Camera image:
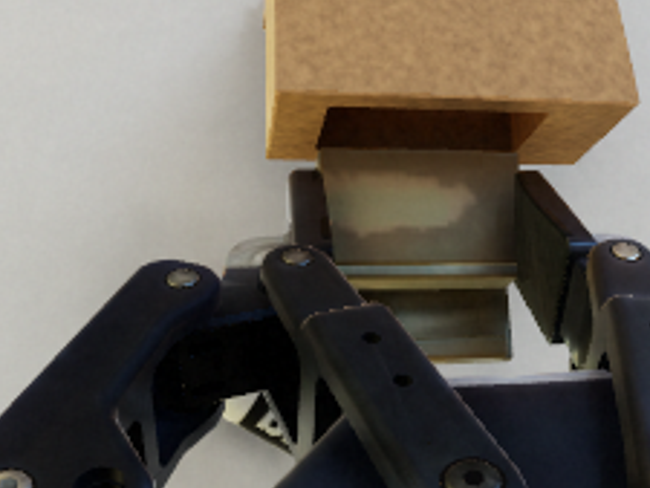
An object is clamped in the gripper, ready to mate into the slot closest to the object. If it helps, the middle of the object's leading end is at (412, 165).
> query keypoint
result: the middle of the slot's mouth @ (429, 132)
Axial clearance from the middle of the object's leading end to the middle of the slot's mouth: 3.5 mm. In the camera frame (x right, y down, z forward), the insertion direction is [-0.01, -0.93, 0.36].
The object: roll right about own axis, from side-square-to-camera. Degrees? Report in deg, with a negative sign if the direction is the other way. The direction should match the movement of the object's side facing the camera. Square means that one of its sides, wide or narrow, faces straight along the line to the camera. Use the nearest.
13

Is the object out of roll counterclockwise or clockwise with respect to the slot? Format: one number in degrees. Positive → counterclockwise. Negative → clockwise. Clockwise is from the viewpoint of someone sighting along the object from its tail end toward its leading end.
1

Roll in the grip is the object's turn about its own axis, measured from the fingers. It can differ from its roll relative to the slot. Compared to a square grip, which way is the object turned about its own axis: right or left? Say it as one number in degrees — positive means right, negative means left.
1

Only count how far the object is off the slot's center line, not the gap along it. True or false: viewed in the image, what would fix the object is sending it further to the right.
True

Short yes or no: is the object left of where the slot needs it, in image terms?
Yes

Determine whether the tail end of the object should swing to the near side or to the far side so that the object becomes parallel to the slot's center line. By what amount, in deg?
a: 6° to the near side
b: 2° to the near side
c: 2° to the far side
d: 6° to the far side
c

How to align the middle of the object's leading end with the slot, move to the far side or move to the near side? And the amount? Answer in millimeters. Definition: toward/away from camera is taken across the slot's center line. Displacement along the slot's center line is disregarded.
9.4 mm to the near side

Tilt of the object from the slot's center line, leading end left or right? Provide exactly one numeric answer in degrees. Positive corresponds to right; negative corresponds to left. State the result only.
0

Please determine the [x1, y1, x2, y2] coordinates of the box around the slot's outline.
[314, 106, 550, 154]

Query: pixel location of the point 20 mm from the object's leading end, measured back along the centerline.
(418, 253)

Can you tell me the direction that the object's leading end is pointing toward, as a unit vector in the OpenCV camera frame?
[0.00, -0.92, 0.38]

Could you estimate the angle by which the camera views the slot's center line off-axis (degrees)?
67

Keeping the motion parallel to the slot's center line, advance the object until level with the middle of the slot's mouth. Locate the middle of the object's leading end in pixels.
(411, 150)

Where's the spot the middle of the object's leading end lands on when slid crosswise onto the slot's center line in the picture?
(431, 147)

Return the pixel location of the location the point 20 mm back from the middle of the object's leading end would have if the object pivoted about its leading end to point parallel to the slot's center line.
(418, 253)

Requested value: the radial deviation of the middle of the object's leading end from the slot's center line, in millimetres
10.3
